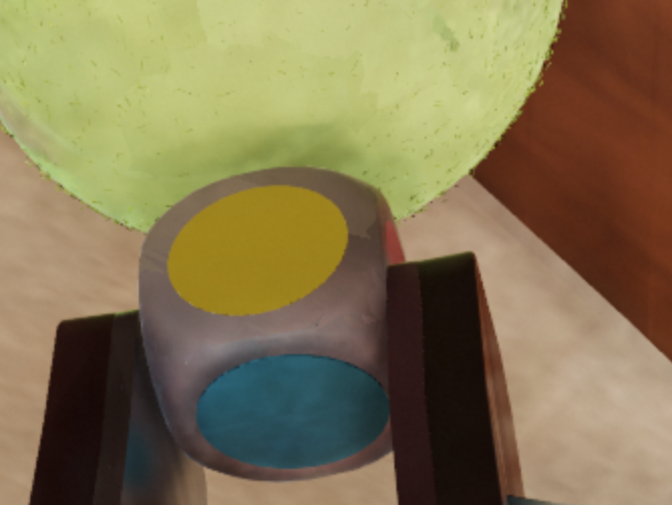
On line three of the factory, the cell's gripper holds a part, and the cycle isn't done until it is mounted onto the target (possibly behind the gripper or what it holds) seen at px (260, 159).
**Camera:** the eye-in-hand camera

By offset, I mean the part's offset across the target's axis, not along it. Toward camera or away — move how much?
2.5 mm away from the camera.

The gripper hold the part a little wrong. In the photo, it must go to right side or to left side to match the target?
Left side
